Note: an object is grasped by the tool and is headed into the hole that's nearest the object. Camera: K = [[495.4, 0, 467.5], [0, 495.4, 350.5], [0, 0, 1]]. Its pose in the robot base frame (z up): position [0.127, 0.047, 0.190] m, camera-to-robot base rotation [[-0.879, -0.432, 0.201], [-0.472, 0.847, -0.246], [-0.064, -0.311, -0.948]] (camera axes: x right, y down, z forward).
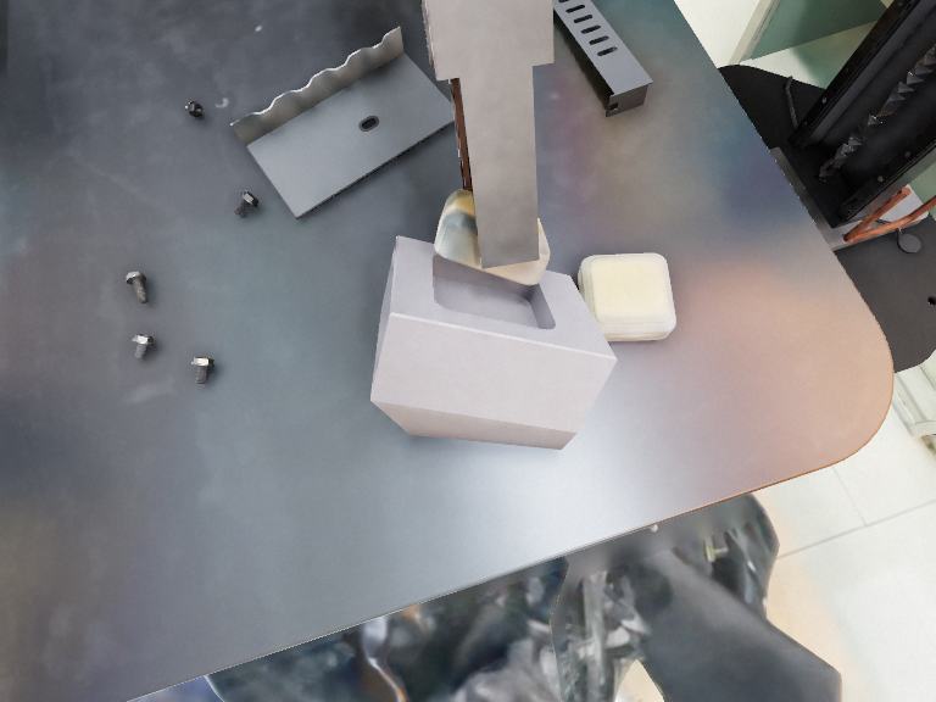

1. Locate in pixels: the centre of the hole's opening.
(491, 289)
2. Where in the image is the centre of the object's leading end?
(485, 252)
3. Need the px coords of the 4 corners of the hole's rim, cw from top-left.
(431, 251), (535, 275), (560, 332), (434, 307)
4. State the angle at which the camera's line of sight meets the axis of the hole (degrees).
65.5°
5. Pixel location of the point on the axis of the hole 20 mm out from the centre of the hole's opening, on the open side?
(513, 225)
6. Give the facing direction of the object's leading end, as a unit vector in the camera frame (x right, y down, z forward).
[-0.33, 0.80, 0.50]
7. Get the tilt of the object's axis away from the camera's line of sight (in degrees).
71.0°
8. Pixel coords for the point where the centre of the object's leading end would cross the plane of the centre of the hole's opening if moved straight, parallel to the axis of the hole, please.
(483, 260)
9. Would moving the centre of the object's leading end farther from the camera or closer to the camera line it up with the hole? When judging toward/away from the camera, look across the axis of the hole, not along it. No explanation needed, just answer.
closer
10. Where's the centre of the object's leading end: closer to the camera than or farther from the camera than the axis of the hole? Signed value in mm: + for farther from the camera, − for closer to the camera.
+18.9
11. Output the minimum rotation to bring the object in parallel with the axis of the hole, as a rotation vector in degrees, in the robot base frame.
[-2, 2, 2]
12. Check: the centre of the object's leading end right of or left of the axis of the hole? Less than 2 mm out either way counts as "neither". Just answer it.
left
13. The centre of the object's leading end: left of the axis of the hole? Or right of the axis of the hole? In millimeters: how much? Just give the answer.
left, 5.1 mm
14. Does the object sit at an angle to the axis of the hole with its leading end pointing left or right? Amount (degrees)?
left, 3.2°
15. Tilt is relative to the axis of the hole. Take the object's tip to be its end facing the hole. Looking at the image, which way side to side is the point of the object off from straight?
Left
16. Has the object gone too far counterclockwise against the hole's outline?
No
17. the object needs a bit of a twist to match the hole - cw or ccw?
ccw
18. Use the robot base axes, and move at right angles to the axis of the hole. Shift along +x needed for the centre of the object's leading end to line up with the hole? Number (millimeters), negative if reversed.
-9.7
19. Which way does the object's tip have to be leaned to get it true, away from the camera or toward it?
Away
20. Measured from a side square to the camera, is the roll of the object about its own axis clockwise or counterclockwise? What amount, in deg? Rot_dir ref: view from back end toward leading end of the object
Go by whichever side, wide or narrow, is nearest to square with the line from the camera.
counterclockwise, 8.7°
